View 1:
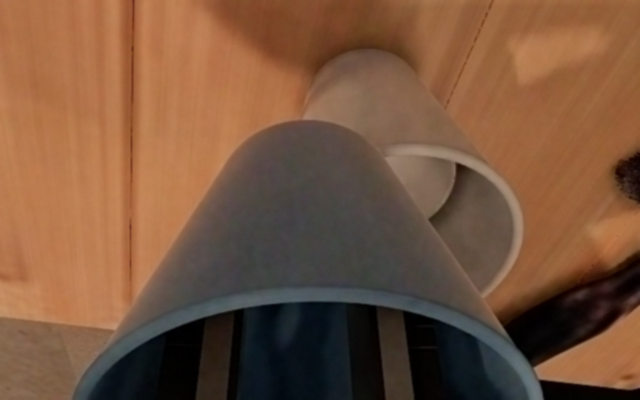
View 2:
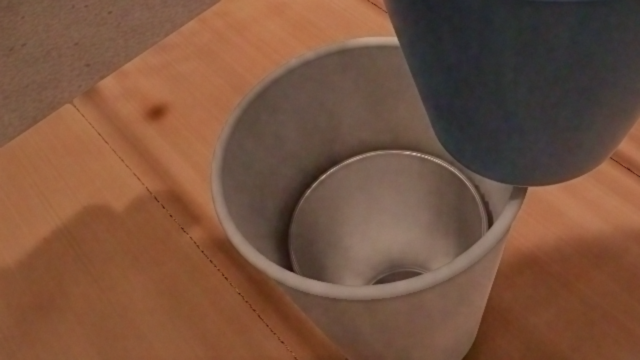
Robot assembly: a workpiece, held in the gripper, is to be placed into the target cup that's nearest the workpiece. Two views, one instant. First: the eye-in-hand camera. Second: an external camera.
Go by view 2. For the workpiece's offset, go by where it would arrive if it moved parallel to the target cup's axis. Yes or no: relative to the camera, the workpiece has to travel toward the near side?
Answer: Yes
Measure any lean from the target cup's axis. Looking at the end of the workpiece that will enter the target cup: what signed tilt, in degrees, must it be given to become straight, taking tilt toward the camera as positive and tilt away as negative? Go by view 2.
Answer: 2°
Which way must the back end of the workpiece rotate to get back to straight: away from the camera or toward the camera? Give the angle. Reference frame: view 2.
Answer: Away from the camera, 2°
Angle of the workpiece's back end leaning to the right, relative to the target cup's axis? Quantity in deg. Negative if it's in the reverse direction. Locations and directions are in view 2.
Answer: +3
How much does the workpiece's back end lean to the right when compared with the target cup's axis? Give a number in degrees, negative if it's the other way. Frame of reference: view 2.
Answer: +3
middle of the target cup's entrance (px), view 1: (391, 256)
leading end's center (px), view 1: (306, 191)
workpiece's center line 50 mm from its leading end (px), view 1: (307, 321)
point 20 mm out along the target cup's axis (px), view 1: (399, 301)
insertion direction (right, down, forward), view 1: [-0.03, -0.66, 0.75]
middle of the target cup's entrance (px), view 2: (363, 149)
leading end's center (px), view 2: (525, 111)
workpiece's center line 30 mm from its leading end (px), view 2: (535, 32)
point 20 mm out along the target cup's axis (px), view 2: (351, 103)
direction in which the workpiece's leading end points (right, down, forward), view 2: [0.16, 0.55, 0.82]
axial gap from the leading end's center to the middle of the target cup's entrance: 4.8 mm
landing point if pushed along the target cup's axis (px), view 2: (525, 122)
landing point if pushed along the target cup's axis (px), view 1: (306, 181)
